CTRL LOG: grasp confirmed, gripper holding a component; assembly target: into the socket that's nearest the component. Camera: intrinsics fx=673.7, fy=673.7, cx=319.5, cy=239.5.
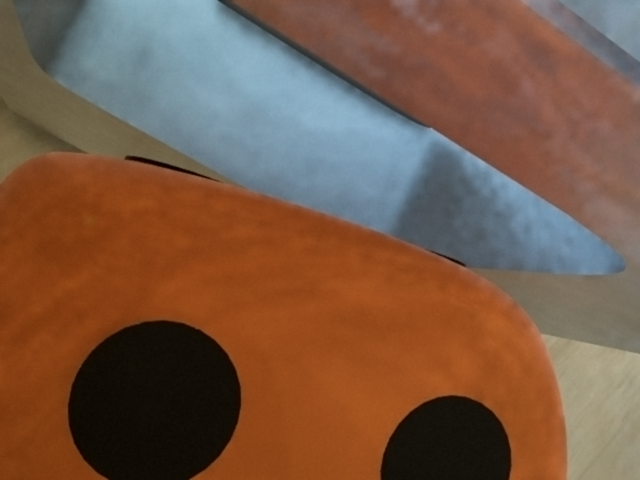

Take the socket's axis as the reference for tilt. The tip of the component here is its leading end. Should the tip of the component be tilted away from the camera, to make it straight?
Yes
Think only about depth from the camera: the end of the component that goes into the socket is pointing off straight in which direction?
Toward the camera
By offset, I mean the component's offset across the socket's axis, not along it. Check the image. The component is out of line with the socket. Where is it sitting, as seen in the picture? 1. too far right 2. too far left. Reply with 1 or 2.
1
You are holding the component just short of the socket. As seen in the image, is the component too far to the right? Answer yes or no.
Yes
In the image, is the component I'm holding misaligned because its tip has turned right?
No
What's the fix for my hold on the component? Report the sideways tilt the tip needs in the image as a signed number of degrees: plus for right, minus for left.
10°
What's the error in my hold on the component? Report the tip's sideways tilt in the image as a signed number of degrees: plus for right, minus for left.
-10°
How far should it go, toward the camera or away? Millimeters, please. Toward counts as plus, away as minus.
+5.2 mm
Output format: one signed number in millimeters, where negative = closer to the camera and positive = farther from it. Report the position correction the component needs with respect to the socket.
-5.2
